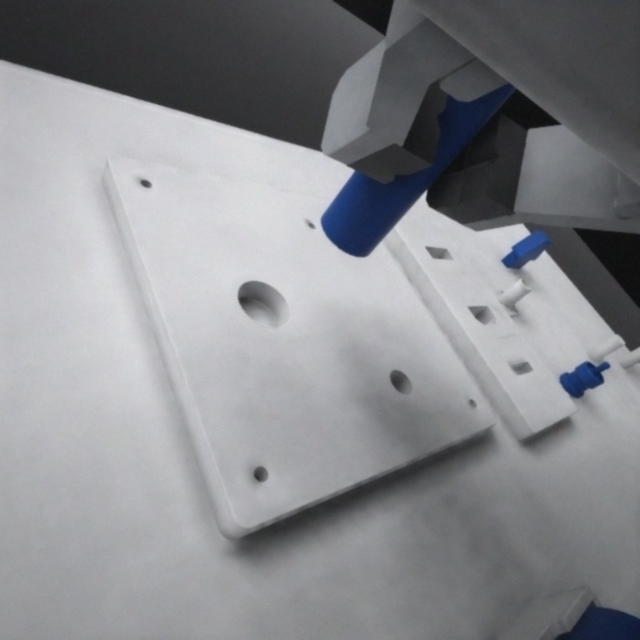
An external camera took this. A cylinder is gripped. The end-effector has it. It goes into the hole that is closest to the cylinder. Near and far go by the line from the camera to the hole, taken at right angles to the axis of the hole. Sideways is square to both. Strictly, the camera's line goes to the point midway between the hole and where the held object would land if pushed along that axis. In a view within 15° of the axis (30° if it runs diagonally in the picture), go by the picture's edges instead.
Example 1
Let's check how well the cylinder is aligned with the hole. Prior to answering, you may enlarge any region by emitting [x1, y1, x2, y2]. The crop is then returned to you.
[210, 100, 530, 420]
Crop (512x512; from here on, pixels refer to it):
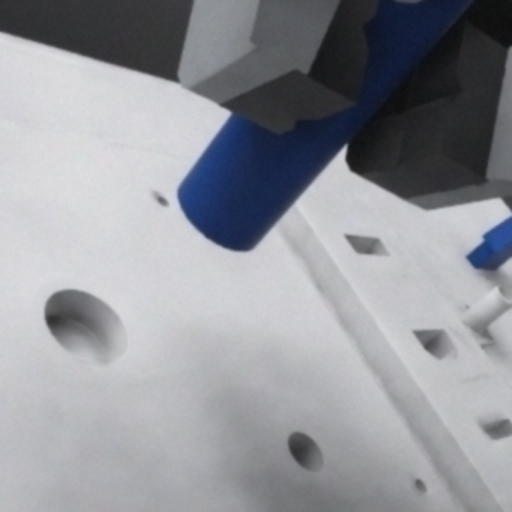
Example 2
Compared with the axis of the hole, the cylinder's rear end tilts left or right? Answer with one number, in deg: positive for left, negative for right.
0
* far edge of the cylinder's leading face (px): (229, 199)
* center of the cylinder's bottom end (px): (216, 217)
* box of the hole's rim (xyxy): [45, 289, 128, 363]
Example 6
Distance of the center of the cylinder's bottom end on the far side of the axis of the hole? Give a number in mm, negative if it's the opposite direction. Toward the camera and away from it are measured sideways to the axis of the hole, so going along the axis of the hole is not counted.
4.8
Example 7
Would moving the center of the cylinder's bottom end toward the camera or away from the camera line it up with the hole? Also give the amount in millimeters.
4.8 mm toward
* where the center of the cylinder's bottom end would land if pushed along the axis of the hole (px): (123, 331)
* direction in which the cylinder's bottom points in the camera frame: [-0.53, 0.59, 0.61]
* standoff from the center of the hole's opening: 30.2 mm
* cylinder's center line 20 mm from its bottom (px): (295, 119)
